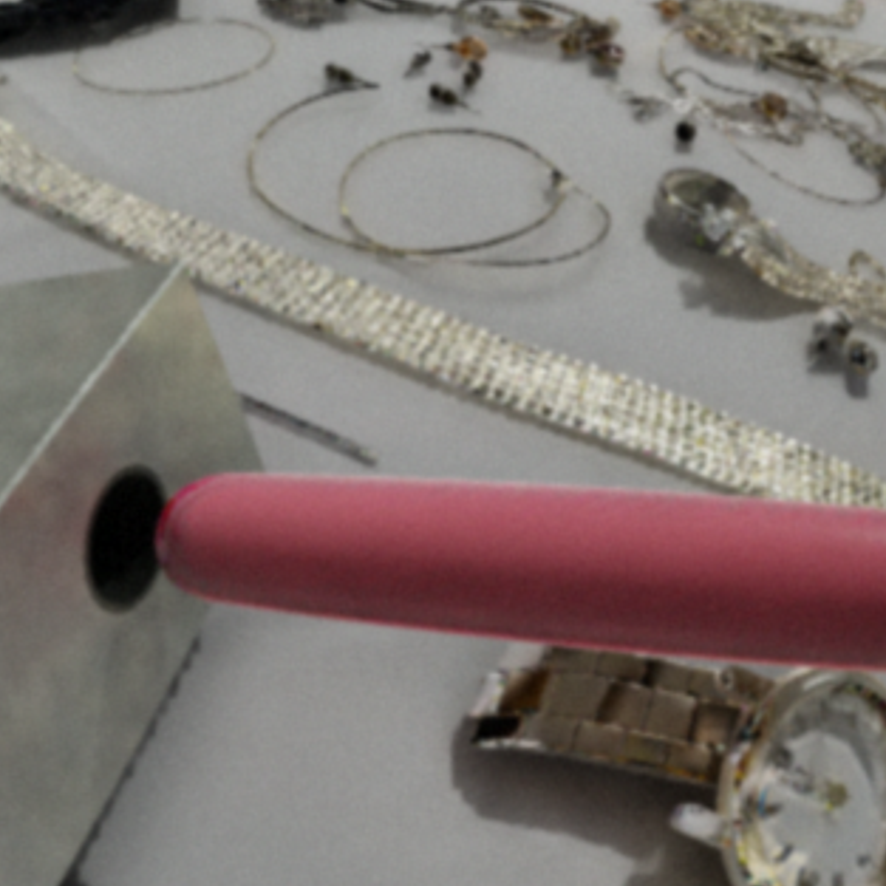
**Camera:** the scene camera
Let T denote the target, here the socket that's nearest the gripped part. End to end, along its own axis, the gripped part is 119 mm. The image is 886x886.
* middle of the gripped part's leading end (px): [165, 533]
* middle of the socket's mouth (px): [129, 538]
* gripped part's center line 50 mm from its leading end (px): [688, 574]
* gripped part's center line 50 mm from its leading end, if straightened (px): [687, 582]
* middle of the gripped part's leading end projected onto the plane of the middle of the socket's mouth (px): [143, 531]

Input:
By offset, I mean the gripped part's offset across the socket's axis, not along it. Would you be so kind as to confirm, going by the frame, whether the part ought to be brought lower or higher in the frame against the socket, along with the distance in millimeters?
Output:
Lower, 0.9 mm

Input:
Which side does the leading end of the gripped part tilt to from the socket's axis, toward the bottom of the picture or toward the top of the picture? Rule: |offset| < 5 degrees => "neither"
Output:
neither

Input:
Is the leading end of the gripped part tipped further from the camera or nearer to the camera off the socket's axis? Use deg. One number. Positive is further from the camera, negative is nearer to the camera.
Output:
2

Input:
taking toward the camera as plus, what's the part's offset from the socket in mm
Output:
-2.3 mm

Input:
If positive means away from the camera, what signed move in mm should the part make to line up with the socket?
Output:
-2.3 mm
